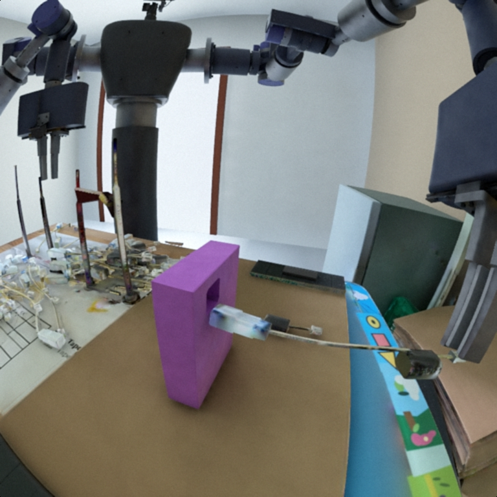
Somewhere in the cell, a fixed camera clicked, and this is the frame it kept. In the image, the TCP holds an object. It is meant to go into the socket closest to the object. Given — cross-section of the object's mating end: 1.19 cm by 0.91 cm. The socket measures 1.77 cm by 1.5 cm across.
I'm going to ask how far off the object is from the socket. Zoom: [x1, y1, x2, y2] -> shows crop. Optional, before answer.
[170, 280, 270, 380]
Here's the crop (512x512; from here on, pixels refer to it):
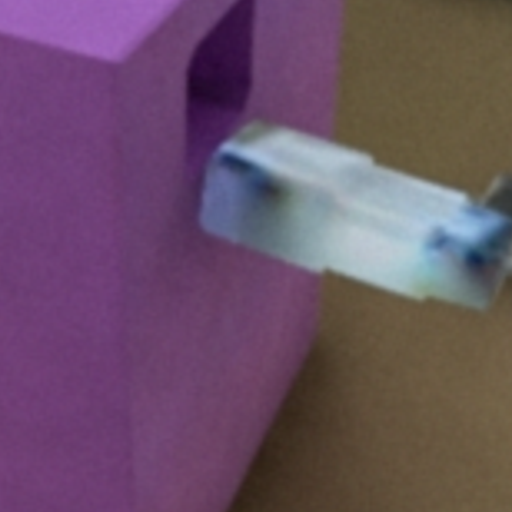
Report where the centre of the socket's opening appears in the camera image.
(221, 81)
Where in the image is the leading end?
(226, 172)
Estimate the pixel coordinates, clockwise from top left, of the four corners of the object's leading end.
(206, 155), (254, 112), (244, 187), (196, 234)
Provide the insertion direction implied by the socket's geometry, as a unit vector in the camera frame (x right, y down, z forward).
[-0.96, -0.17, 0.21]
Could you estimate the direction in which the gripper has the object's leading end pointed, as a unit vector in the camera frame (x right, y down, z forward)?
[-0.94, -0.22, 0.26]
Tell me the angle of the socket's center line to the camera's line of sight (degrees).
72°
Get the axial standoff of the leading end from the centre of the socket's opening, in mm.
1.3 mm
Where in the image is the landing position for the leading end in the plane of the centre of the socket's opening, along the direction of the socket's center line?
(213, 168)
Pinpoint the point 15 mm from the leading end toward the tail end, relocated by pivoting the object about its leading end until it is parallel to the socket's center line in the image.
(369, 207)
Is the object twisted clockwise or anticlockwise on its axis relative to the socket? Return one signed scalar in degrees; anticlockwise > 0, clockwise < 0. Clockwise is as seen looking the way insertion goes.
-7
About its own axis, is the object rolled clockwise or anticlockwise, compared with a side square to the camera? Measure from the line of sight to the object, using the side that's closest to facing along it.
anticlockwise
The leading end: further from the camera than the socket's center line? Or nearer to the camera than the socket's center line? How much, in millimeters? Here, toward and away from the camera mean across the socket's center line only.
further, 4.3 mm
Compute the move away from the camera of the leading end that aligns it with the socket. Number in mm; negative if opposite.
-4.3
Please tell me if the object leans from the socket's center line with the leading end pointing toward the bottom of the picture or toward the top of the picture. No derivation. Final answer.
up
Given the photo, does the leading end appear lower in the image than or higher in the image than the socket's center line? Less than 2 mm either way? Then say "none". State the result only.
lower
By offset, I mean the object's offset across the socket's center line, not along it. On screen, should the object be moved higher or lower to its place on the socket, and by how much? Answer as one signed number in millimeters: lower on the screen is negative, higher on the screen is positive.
+8.6 mm
